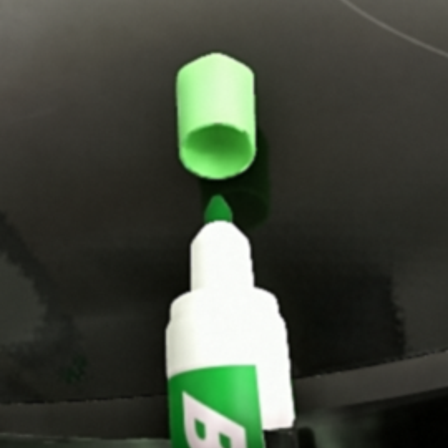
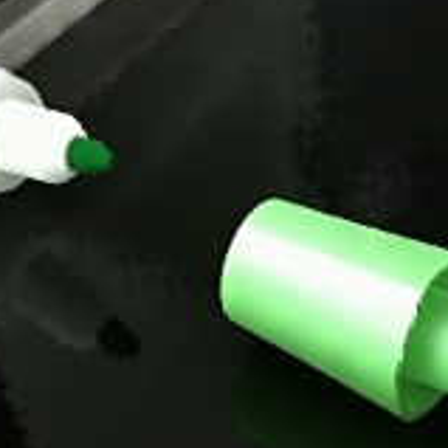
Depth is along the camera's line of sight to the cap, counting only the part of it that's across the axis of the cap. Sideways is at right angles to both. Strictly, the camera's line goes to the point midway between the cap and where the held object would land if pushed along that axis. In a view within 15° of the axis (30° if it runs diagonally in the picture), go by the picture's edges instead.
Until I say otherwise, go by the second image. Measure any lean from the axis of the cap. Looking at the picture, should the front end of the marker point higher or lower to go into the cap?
lower

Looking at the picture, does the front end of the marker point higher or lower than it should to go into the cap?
higher

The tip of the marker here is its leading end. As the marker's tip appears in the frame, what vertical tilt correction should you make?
Tip tilted down

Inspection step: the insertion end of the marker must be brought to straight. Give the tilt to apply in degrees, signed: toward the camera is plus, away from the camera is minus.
-9°

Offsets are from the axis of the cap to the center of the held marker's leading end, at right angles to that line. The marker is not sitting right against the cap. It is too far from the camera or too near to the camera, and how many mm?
Too near to the camera, by 6.3 mm.

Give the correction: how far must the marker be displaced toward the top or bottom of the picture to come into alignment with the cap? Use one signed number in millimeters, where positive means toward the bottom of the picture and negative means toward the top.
+4.2 mm
